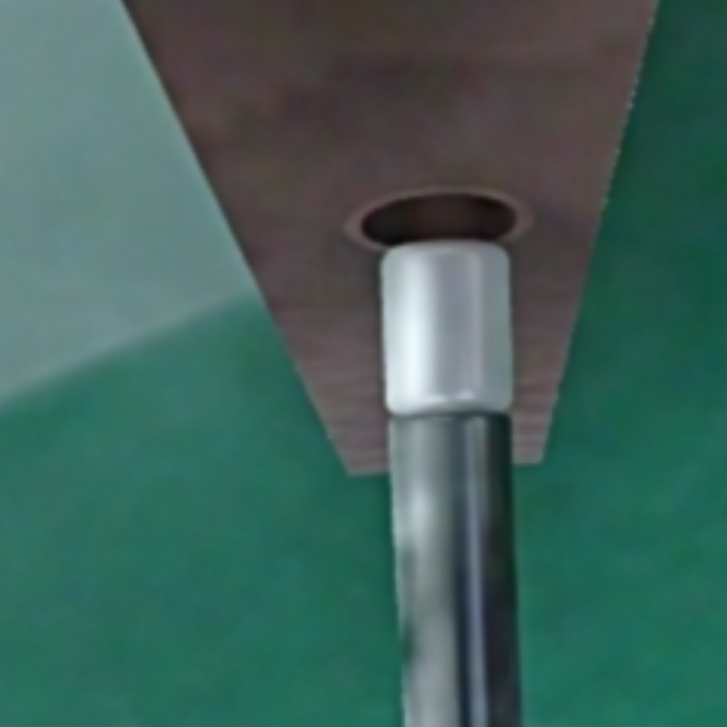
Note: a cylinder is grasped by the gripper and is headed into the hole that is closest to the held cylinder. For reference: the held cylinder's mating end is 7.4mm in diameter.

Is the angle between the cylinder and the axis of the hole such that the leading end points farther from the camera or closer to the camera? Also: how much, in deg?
Closer, 11°

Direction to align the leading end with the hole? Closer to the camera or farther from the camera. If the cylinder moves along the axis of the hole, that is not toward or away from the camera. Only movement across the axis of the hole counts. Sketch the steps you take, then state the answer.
Leading end at (444, 247), hole at (439, 223)
Gap along the axis ≈ 2.8 mm
Pushed straight in, it lands at (442, 204)
Its miss has a component of 18.3 px closer to the camera
Scale that way ≈ 5.98 px/mm
Offset = 18.3 / 5.98 = 3.1 mm
Answer: Farther

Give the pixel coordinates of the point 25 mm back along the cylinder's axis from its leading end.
(461, 664)

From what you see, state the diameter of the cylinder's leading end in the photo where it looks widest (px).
126 px

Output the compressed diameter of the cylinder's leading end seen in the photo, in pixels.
19 px

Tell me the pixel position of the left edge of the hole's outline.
(360, 228)
